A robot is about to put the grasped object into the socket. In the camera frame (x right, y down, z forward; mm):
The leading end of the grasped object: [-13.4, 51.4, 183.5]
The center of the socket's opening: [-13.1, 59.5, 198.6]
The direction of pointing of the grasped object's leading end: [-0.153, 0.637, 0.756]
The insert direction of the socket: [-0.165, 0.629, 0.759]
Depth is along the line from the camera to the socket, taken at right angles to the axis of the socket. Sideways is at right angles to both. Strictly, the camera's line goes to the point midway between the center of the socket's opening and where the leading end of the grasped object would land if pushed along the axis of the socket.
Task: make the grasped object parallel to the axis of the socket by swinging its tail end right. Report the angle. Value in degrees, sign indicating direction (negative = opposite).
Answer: 1
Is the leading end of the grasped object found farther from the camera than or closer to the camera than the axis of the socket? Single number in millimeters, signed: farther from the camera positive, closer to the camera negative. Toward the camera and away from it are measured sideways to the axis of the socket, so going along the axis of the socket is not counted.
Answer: -4.0
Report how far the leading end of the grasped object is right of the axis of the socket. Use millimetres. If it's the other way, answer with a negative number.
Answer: -2.4
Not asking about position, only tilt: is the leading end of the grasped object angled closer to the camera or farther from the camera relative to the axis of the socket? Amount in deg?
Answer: 0°
